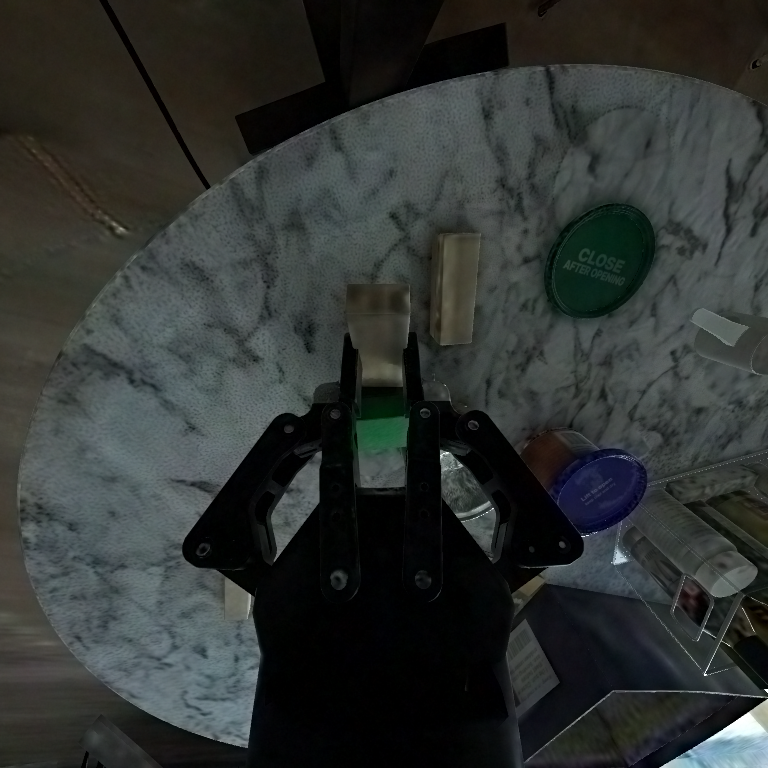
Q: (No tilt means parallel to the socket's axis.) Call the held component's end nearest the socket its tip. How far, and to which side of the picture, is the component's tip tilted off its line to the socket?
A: 3° to the right
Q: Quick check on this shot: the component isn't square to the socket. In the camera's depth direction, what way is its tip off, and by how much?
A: Away from the camera, 9°
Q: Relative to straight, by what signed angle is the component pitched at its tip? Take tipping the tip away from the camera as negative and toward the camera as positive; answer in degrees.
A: -9°
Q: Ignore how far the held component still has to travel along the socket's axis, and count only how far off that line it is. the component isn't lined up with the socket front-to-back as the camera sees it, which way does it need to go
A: forward, toward the camera
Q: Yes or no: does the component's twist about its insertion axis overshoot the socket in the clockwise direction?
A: Yes
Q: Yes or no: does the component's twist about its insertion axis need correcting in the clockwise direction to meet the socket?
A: No
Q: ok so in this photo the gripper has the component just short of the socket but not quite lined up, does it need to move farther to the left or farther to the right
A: farther to the left
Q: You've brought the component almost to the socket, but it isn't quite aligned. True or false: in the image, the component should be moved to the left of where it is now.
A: True
